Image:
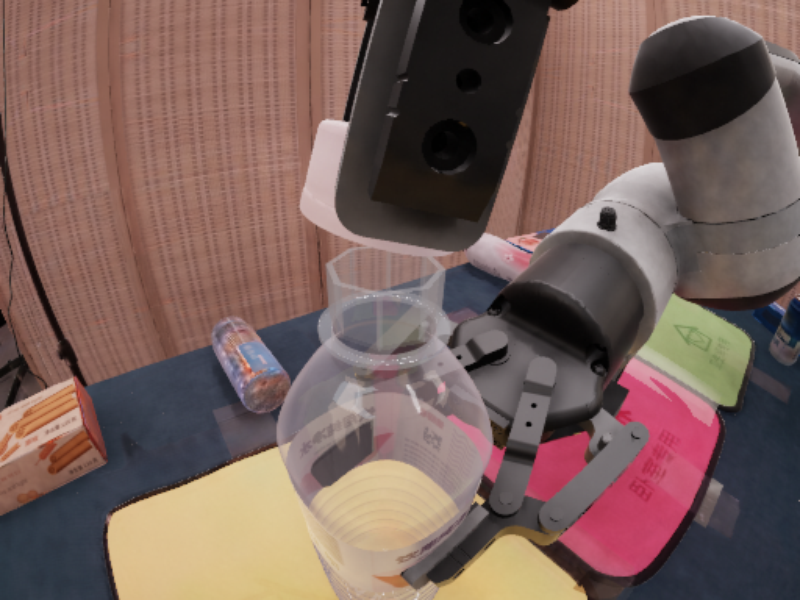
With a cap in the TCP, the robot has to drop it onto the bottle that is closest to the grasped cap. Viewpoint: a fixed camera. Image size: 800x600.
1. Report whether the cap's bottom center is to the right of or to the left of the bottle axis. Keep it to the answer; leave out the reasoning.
left

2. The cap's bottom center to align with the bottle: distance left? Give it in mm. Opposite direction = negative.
-1.3

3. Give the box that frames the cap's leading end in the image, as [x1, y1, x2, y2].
[299, 195, 456, 257]

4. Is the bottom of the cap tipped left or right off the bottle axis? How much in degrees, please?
14.2 deg left

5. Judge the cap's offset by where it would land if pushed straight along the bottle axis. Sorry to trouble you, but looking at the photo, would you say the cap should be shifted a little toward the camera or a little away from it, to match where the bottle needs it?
away

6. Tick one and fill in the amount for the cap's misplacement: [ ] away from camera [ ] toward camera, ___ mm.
Toward camera, 4.3 mm

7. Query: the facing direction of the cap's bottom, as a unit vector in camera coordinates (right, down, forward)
[-0.28, 0.85, 0.44]

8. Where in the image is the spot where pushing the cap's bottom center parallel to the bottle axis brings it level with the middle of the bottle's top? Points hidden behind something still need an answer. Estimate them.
(379, 274)

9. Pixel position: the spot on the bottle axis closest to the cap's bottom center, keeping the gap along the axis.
(386, 215)

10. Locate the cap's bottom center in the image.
(379, 221)

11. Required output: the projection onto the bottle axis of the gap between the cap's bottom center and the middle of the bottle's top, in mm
11.6

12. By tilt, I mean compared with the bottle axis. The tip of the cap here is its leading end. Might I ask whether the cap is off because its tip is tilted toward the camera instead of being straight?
Yes

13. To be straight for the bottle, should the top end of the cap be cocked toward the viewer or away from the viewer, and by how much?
Toward the viewer, 2.1°

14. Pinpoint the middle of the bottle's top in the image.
(385, 265)

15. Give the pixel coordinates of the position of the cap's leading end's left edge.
(301, 202)
